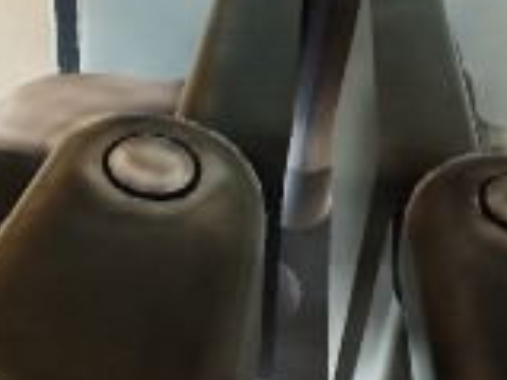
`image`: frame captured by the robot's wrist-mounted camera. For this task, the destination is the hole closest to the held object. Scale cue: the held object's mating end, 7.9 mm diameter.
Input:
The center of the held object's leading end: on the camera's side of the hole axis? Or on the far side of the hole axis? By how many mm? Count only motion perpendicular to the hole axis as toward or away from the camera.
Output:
2.3 mm to the far side

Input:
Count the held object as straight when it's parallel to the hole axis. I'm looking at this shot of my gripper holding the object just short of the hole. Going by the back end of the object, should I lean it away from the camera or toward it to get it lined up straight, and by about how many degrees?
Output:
Toward the camera, 13°

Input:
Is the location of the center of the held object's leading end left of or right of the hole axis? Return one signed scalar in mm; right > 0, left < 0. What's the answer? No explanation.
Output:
5.6

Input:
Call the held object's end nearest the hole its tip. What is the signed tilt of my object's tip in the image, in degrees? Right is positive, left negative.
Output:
-11°

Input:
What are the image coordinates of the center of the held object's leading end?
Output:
[292, 207]

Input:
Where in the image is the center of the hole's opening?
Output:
[256, 293]

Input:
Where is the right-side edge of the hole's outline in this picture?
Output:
[299, 287]

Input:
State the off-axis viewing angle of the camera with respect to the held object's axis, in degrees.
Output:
41

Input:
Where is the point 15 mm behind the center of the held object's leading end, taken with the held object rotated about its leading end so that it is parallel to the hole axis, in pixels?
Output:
[285, 141]

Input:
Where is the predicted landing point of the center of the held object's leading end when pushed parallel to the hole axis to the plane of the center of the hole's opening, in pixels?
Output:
[299, 271]

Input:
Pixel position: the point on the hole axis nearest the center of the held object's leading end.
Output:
[243, 231]
